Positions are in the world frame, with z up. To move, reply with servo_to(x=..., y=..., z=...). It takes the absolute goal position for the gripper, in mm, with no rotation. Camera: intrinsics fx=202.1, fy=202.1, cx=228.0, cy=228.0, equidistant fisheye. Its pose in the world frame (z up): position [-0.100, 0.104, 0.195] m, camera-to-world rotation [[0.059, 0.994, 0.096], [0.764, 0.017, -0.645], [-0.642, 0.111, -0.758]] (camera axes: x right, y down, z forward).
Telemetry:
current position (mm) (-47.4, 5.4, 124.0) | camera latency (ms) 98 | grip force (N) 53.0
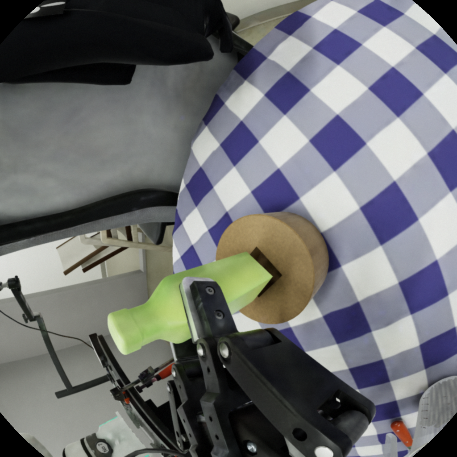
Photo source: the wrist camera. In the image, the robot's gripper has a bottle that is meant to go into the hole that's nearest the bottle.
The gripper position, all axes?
(-47.4, 5.4, 124.0)
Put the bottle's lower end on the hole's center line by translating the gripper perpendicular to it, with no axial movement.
servo_to(x=-48.5, y=7.6, z=124.0)
